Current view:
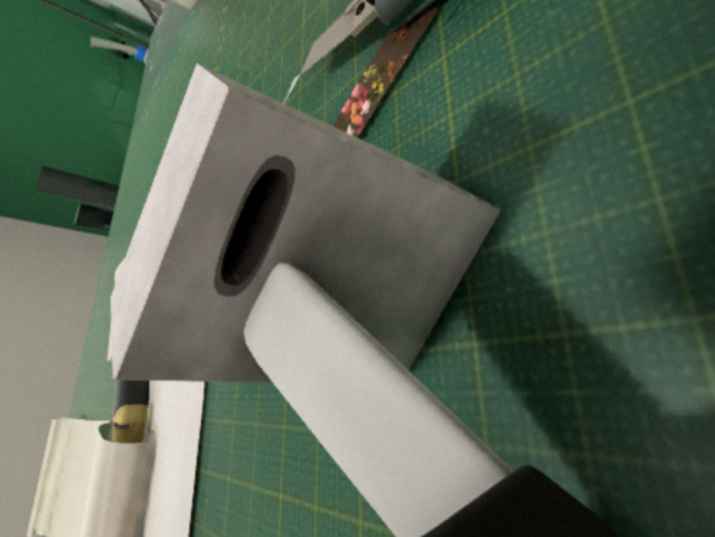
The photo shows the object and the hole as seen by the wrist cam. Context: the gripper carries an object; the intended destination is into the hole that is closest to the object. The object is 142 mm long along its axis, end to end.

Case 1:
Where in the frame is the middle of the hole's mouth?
(254,229)
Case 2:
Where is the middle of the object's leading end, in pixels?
(259,296)
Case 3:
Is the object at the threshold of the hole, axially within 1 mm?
Yes
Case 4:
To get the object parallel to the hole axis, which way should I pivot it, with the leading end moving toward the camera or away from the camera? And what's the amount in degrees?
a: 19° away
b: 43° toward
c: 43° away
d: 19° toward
a
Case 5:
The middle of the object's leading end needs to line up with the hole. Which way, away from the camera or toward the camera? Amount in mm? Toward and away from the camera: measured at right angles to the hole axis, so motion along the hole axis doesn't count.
Toward, 15.2 mm
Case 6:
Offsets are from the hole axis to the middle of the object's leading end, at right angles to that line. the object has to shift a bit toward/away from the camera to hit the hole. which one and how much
toward, 15.2 mm
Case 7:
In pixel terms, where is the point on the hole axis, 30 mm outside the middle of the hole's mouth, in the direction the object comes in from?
(309,315)
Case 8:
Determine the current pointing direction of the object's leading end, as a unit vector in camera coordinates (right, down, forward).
[-0.68, -0.55, 0.48]
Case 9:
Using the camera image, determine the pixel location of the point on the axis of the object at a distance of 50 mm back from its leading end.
(434,487)
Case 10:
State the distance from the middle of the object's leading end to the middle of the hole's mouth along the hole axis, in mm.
0.8 mm
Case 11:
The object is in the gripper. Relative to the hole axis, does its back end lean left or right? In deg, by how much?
Right, 11°
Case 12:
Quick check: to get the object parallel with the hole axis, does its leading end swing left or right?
Right
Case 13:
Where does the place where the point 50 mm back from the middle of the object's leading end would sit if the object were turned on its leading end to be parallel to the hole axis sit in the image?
(371,509)
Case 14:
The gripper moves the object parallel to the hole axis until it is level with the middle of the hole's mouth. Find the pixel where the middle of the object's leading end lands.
(258,294)
